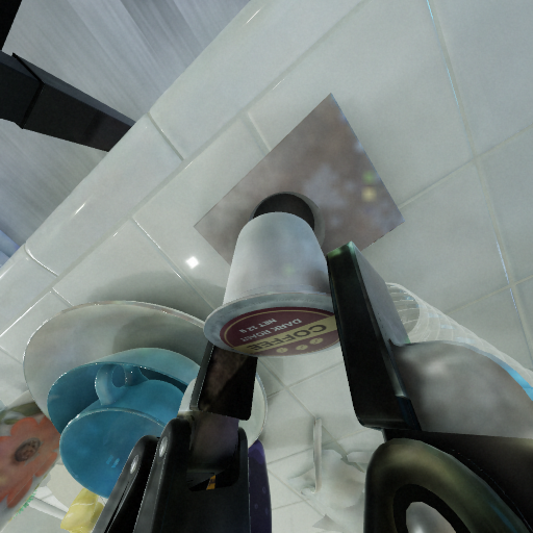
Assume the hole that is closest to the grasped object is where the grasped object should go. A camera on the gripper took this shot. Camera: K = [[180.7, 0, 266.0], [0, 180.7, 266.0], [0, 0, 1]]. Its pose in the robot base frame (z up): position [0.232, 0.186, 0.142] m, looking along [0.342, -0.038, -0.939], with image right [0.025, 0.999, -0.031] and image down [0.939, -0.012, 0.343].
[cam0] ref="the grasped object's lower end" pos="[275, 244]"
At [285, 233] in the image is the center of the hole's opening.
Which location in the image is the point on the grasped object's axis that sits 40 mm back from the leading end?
[282, 320]
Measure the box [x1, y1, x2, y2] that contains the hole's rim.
[247, 191, 325, 269]
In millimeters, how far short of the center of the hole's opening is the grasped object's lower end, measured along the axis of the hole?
Can't tell exactly from nearly end-on: probably 4 to 15 mm. A side view would settle it.
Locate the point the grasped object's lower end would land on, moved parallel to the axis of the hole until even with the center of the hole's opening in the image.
[275, 240]
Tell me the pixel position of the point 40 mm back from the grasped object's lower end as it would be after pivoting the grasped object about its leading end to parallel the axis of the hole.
[278, 275]
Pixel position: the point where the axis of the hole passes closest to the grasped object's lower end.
[286, 236]
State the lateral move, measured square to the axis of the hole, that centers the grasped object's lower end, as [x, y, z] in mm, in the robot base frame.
[-3.6, 5.4, 0.0]
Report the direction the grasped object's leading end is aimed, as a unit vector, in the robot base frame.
[-0.48, -0.04, -0.88]
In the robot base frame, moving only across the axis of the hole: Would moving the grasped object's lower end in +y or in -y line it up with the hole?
+y
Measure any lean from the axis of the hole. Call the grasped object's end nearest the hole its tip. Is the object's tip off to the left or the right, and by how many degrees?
The left, 3°
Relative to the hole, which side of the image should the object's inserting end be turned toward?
Right
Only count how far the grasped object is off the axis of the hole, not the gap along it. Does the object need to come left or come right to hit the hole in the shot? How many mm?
Right, 5.3 mm
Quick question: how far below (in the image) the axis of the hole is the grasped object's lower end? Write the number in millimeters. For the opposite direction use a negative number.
3.7
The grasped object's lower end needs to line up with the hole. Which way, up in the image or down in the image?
up
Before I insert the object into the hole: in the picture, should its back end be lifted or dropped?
Lifted
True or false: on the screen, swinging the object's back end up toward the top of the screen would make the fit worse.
False
